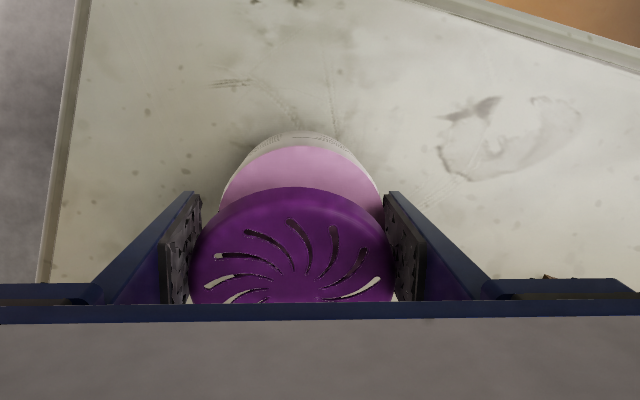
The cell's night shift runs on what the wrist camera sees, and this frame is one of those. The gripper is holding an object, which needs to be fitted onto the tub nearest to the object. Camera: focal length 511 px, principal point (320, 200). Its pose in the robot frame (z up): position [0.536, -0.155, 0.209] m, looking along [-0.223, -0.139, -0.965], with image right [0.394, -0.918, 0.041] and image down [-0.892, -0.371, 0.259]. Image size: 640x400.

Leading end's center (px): (293, 272)
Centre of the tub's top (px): (301, 230)
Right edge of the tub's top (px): (386, 230)
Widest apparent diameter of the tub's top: 170 px
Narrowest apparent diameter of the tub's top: 159 px
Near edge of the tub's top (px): (302, 145)
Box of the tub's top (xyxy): [216, 146, 385, 306]
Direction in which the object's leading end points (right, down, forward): [-0.05, -0.54, 0.84]
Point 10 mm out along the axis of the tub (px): (301, 240)
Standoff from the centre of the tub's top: 15.1 mm
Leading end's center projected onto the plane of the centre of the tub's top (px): (293, 255)
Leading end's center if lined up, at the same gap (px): (302, 245)

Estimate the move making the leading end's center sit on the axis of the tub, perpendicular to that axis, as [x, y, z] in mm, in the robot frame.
[9.3, 0.9, 0.0]

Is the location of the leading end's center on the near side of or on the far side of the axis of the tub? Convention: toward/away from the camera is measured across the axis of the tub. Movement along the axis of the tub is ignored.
Far side

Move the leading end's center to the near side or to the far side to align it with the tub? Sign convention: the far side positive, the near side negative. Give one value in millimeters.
-8.9

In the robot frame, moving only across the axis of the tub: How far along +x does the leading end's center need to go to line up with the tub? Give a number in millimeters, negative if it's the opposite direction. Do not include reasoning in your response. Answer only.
9.3

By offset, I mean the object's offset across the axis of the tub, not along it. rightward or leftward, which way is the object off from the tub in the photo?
leftward

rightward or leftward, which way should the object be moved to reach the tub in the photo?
rightward

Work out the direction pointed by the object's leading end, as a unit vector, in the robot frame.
[0.27, 0.13, -0.95]

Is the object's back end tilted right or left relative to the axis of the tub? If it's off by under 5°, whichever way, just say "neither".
neither

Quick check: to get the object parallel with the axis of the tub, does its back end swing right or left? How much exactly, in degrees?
1° left

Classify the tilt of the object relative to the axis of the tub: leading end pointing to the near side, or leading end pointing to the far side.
Near side

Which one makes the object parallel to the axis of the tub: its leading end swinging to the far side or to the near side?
Far side

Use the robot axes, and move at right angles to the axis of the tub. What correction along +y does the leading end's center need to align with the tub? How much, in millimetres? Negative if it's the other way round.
0.9
